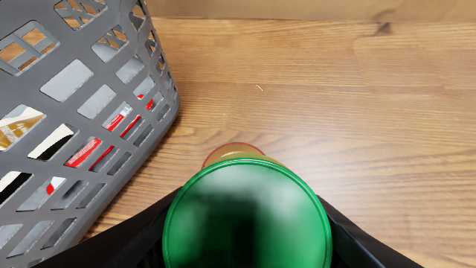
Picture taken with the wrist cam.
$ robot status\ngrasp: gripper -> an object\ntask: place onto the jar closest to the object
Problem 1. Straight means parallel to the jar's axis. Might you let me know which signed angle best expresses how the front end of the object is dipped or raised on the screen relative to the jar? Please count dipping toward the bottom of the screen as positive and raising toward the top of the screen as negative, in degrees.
-23°
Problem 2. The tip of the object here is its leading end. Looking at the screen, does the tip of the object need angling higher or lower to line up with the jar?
Lower
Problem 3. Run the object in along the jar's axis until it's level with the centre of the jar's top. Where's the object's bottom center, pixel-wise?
(246, 216)
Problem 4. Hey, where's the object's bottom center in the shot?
(245, 218)
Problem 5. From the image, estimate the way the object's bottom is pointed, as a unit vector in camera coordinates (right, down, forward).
[0.04, 0.03, 1.00]
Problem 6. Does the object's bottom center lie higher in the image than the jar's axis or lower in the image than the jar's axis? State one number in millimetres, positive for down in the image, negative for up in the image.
27.6
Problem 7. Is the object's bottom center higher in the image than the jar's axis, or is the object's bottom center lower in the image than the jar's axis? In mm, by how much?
lower, 27.6 mm
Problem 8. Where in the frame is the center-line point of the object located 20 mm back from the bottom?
(245, 243)
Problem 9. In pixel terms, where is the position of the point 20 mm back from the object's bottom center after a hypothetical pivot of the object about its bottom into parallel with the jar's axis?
(244, 220)
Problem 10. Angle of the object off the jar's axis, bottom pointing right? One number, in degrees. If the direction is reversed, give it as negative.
-1
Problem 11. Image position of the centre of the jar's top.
(236, 177)
